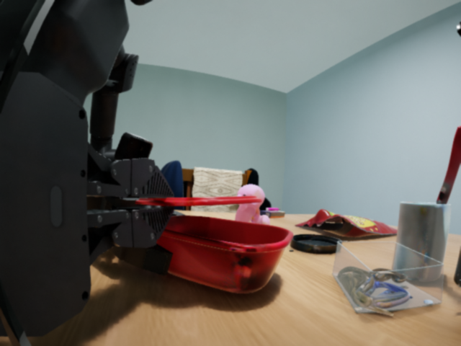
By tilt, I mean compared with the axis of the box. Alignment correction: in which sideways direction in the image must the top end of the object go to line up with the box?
Right

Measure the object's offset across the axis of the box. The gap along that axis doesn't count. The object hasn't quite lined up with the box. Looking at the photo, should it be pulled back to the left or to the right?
It should be pulled back to the right.

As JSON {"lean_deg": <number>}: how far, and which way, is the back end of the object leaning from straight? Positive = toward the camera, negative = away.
{"lean_deg": -3}

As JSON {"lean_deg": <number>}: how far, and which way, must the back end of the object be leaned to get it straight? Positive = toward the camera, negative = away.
{"lean_deg": 3}

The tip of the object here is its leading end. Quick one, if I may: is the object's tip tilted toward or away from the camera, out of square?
Toward
